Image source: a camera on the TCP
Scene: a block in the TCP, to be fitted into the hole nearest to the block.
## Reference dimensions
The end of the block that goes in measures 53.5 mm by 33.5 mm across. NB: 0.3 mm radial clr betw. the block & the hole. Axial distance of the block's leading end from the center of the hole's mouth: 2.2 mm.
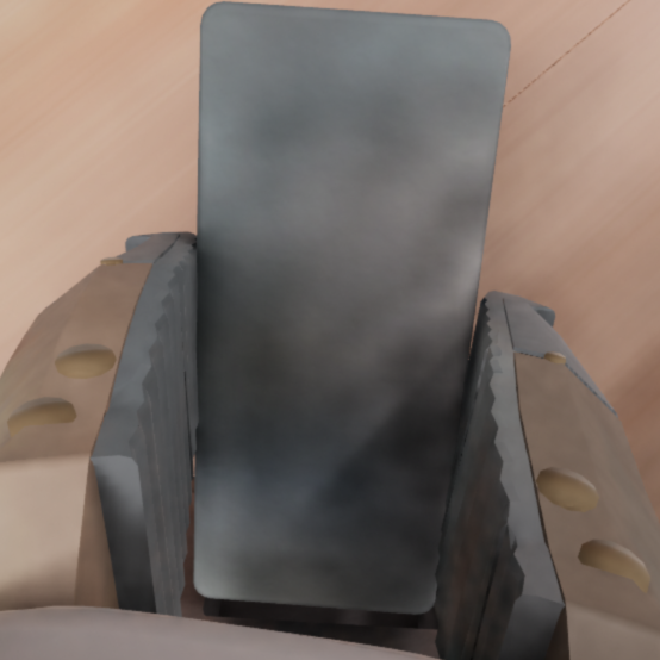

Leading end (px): (315, 560)
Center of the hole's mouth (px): (324, 567)
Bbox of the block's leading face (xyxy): [196, 512, 430, 619]
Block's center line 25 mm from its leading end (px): (322, 469)
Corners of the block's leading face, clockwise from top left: (220, 512), (416, 527), (430, 619), (196, 600)
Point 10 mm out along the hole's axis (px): (327, 534)
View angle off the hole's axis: 47°
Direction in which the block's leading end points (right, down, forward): [-0.07, 0.95, 0.31]
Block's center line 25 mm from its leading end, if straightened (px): (322, 474)
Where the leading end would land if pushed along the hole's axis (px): (315, 568)
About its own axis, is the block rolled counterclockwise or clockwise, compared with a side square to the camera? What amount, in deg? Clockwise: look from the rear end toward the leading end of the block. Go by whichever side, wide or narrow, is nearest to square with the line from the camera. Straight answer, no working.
1° counterclockwise
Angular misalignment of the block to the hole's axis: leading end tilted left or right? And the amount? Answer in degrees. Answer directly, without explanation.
0°
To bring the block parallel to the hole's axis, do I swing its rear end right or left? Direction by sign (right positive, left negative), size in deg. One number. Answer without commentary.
0
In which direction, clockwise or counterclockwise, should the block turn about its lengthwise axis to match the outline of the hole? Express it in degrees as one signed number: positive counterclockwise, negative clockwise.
1
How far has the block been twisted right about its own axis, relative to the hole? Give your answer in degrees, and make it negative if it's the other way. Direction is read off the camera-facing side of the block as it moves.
-1
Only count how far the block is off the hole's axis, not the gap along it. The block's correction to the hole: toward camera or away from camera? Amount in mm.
Away from camera, 0.6 mm.
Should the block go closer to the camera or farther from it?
Farther
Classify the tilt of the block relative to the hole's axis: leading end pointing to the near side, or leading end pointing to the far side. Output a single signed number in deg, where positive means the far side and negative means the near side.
-5
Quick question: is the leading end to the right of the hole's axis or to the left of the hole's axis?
Left
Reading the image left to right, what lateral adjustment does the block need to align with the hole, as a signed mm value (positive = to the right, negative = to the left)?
+2.3 mm
